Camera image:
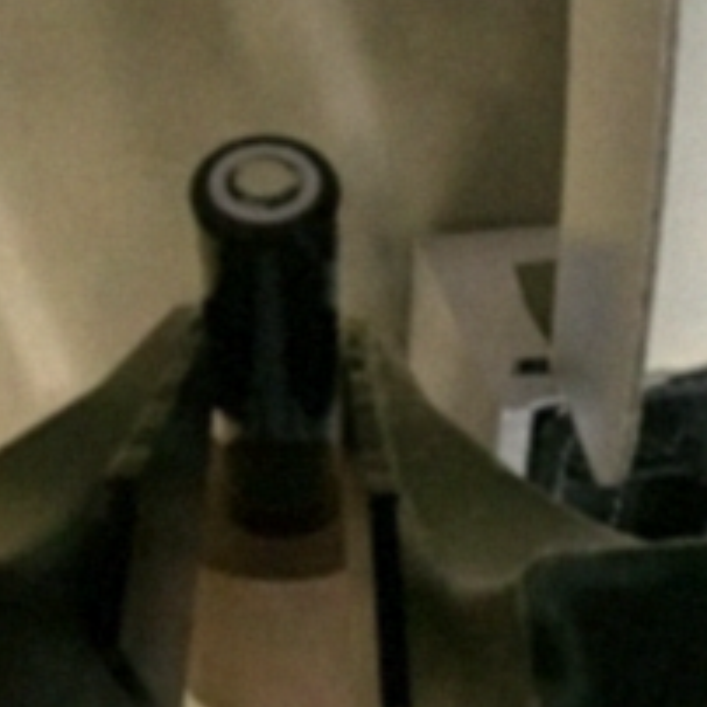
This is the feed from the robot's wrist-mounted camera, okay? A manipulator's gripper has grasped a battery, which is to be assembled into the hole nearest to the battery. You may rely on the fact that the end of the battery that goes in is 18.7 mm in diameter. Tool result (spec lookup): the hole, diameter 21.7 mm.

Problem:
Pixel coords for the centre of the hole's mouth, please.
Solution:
[281, 495]
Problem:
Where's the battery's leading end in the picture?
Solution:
[279, 465]
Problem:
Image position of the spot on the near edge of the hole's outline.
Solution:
[282, 538]
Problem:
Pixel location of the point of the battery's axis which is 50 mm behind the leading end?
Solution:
[269, 266]
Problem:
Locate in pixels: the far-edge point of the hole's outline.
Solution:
[280, 456]
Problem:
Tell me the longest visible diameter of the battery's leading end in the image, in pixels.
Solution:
111 px
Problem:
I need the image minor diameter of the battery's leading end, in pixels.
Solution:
93 px
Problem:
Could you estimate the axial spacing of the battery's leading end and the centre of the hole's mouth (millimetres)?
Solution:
6.3 mm
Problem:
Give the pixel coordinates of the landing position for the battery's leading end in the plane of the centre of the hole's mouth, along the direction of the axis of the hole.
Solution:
[279, 493]
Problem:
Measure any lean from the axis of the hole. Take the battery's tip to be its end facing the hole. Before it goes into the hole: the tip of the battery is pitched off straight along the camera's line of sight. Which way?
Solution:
Away from the lens
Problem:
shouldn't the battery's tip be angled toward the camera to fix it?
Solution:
yes
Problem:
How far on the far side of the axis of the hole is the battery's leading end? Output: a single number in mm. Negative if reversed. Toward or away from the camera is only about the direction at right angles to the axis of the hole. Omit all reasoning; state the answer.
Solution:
+0.6
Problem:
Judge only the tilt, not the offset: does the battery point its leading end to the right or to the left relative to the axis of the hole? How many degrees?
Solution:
right, 1°
